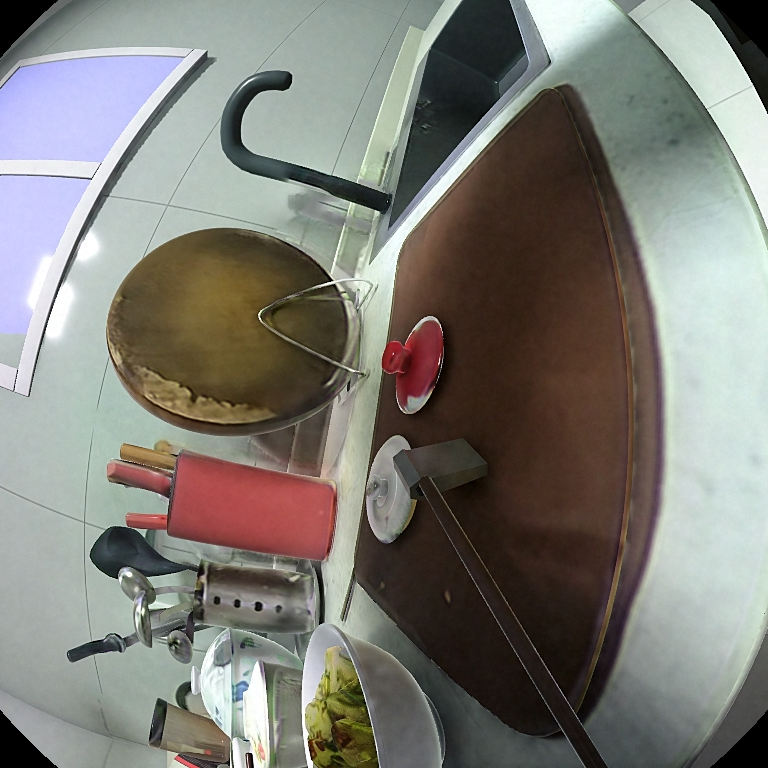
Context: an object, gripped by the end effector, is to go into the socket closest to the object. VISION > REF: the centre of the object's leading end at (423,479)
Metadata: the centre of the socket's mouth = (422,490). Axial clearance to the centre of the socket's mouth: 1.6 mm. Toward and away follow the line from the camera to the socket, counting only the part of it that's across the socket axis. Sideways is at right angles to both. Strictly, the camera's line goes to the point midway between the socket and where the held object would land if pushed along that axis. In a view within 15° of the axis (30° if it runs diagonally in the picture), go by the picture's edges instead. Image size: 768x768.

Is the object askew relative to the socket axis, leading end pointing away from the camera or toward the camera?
Away
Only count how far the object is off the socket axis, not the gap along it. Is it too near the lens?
Yes
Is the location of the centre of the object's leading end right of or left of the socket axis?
Right
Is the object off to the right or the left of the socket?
It's off to the right.
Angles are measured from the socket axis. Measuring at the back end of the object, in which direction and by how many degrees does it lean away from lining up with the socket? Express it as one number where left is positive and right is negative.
+2°
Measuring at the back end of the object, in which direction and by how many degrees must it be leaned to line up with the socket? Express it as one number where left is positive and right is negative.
-2°
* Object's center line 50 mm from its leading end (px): (464,549)
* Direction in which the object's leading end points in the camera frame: [-0.20, -0.29, 0.93]
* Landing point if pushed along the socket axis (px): (422,477)
